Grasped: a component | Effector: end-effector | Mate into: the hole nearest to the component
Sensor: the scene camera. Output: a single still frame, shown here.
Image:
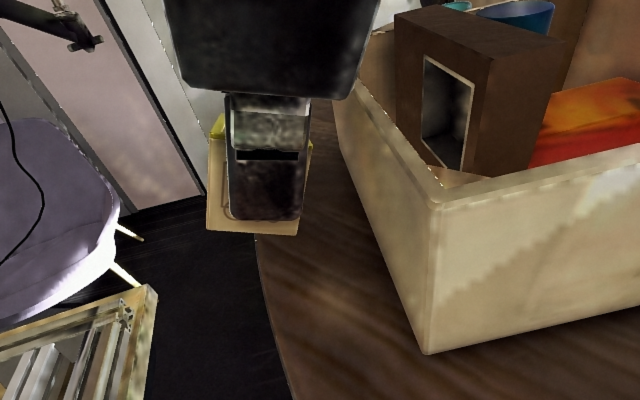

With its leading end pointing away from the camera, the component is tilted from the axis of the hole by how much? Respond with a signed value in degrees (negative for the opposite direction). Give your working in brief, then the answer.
If it were straight, the component would be seen about 92° from end-on
It's seen about 81° from end-on
Its tail end leans 92 - 81 = 11° closer to the camera, so its leading end points farther from the camera
Final answer: 11

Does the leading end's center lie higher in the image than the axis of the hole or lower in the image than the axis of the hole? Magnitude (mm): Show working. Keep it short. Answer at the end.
Leading end at [299, 177], hole at [441, 118]
Gap along the axis ≈ 55.8 mm
Pushed straight in, it lands at [453, 139]
Its miss has a component of 23.5 px down in the image
Scale that way ≈ 2.81 px/mm
Offset = 23.5 / 2.81 = 8.4 mm
Final answer: 8.4 mm lower

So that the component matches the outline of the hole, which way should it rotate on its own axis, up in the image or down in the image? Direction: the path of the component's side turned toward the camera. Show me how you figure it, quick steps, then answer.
Across its leading end, its midline runs from [292, 215] to [306, 133]
Matched to the hole, that would run from [292, 210] to [308, 137]
So it's rolled about 12° up in the image
Final answer: down

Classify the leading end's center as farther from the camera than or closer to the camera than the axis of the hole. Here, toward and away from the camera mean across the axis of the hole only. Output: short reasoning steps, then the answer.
Leading end at [299, 177], hole at [441, 118]
Gap along the axis ≈ 55.8 mm
Pushed straight in, it lands at [453, 139]
Its miss has a component of 8.3 px closer to the camera
Scale that way ≈ 1.29 px/mm
Offset = 8.3 / 1.29 = 6.4 mm
Final answer: closer

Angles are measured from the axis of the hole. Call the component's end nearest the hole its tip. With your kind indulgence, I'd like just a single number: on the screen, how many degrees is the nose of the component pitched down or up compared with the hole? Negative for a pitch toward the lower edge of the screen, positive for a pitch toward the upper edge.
-20°

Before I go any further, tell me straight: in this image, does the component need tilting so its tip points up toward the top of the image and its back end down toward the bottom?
Yes

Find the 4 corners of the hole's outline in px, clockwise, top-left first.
[425, 58], [471, 87], [458, 180], [421, 138]

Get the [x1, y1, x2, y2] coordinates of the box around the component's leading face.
[289, 123, 313, 237]

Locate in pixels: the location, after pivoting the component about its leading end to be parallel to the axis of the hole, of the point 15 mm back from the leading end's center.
[257, 187]
